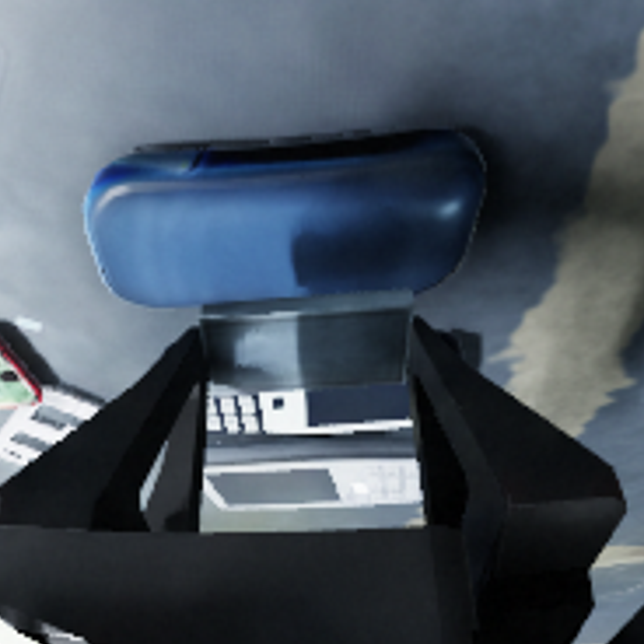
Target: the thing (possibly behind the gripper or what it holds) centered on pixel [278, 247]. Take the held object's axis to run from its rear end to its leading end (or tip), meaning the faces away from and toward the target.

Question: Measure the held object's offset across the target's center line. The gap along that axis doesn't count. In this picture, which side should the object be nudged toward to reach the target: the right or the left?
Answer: It should be nudged toward the left.

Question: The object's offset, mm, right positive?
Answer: 7.2 mm

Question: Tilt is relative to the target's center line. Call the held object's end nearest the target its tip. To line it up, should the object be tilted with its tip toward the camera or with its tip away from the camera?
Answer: Tilt it 6° with its tip toward the camera.
